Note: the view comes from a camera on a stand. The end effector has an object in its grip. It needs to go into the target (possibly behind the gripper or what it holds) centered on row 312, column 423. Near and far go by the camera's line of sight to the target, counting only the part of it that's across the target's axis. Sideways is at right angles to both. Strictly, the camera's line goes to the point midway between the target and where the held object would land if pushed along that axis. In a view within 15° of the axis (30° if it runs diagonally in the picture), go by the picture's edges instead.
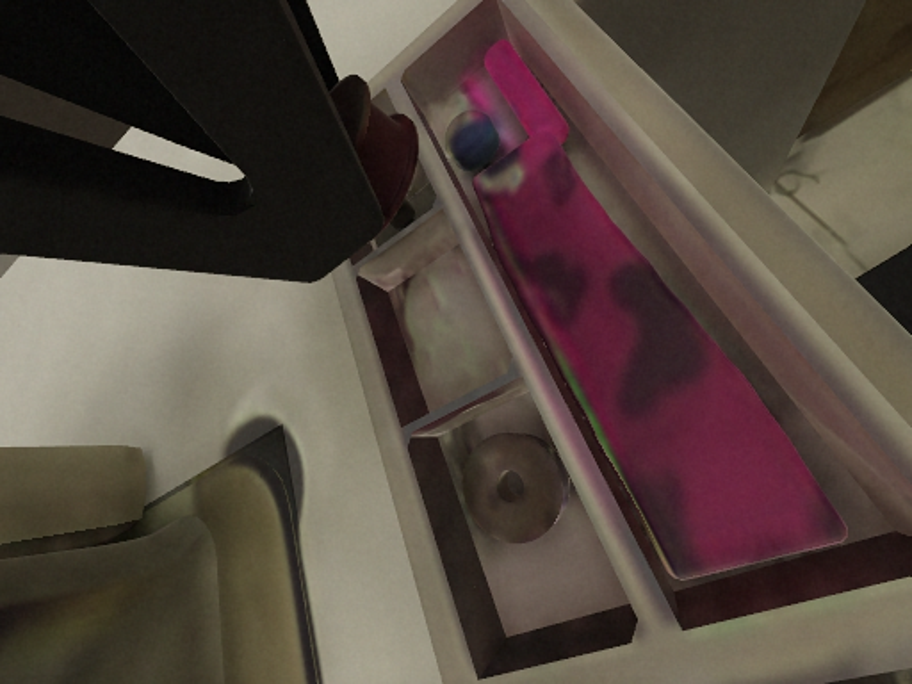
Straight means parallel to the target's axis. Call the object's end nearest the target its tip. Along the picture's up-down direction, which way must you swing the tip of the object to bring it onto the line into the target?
Downward
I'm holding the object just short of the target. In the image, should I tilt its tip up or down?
Down
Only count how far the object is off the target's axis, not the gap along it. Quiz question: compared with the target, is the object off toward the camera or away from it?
Toward it
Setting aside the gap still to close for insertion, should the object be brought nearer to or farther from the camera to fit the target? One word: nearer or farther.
farther
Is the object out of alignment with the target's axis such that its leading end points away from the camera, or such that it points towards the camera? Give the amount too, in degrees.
13.2° towards
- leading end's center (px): (373, 183)
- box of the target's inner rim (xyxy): [353, 208, 518, 428]
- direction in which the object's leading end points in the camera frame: [0.68, 0.21, 0.71]
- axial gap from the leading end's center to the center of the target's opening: 30.7 mm
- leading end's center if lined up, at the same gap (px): (321, 253)
